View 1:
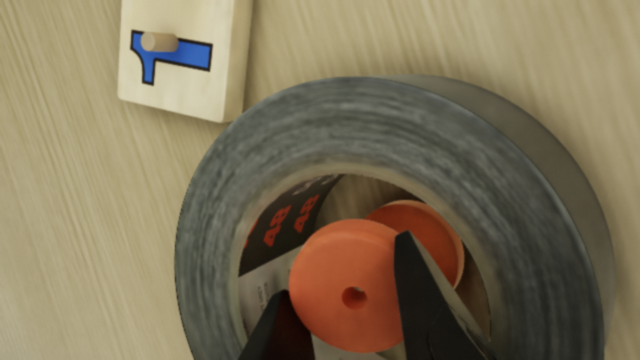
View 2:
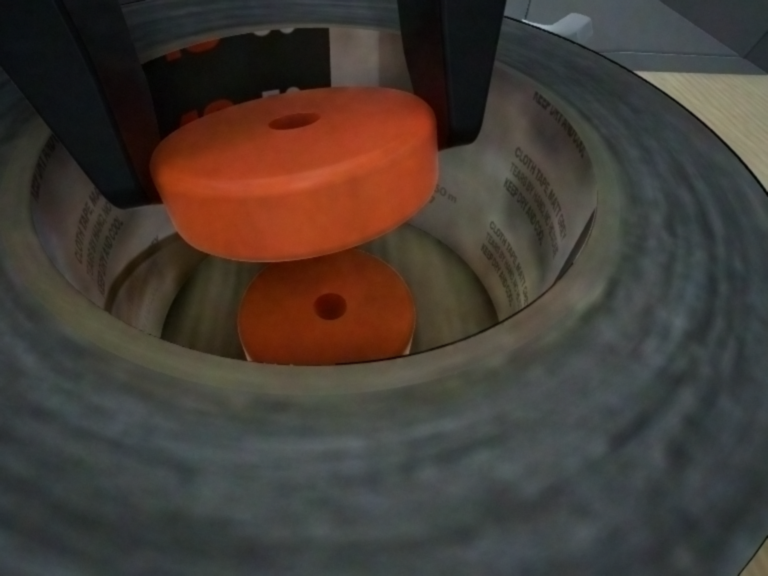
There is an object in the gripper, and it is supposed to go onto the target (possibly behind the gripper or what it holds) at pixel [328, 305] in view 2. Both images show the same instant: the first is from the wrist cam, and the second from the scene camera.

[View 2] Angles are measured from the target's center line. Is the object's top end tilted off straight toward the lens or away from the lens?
Away from the lens, 14.0 degrees.
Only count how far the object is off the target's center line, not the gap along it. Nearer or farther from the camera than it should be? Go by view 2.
nearer
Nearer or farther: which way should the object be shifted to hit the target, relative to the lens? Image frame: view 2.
Farther
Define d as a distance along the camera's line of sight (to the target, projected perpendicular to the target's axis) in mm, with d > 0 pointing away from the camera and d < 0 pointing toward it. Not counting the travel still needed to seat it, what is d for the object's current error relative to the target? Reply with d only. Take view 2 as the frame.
-3.8
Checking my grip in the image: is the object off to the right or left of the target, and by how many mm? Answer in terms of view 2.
Left, 1.8 mm
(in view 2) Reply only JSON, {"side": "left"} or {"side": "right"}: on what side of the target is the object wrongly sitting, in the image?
{"side": "left"}
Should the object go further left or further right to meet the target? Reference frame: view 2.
right
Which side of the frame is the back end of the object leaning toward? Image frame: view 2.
Left
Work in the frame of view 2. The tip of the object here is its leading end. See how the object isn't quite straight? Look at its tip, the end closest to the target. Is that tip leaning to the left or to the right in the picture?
Right
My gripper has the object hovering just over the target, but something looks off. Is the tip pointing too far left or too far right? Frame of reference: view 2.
Too far right.
